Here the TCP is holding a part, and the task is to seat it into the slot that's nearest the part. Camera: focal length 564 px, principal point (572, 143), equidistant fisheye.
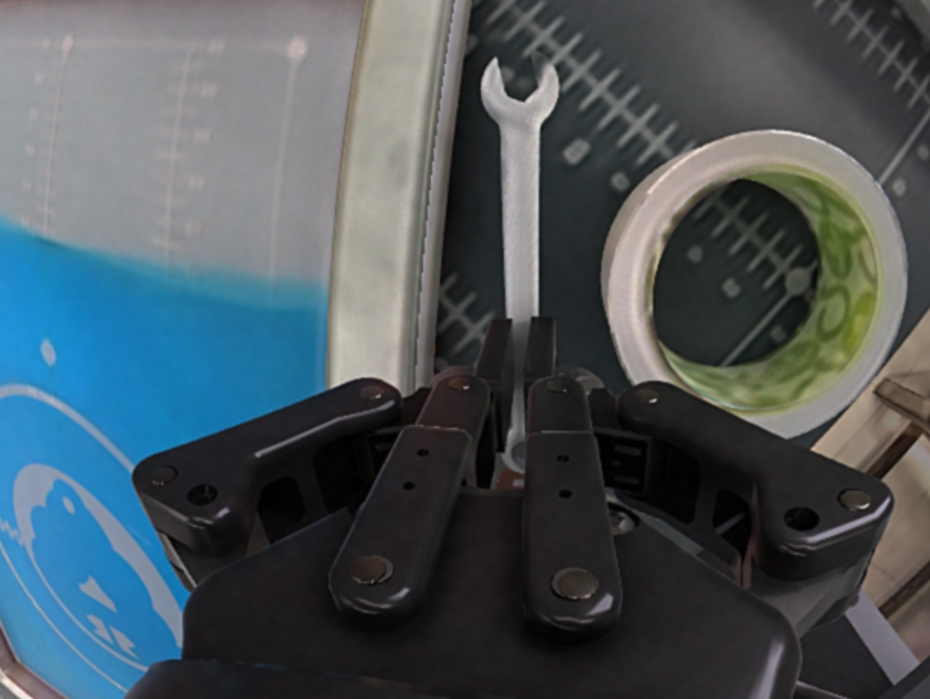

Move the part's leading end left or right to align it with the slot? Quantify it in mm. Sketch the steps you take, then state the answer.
Leading end at (526, 470), slot at (540, 483)
Gap along the axis ≈ 10.8 mm
Pushed straight in, it lands at (527, 497)
Its miss has a component of 12.7 px left
Scale that way ≈ 2.99 px/mm
Offset = 12.7 / 2.99 = 4.2 mm
So: 4.2 mm right
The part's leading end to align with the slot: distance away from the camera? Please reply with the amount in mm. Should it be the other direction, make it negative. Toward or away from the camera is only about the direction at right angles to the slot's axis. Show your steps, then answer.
Leading end at (526, 470), slot at (540, 483)
Gap along the axis ≈ 10.8 mm
Pushed straight in, it lands at (527, 497)
Its miss has a component of 14.6 px toward the camera
Scale that way ≈ 1.38 px/mm
Offset = 14.6 / 1.38 = 10.6 mm
So: 10.6
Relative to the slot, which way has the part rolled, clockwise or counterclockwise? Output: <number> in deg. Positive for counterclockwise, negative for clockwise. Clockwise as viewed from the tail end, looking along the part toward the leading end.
3
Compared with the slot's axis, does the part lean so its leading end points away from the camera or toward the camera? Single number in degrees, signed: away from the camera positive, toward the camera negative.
10
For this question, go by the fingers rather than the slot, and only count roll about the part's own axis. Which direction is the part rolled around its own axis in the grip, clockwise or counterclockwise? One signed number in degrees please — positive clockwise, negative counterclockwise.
-2
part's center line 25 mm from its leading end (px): (524, 406)
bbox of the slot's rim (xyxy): [515, 479, 564, 486]
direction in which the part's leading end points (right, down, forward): [0.00, 1.00, 0.07]
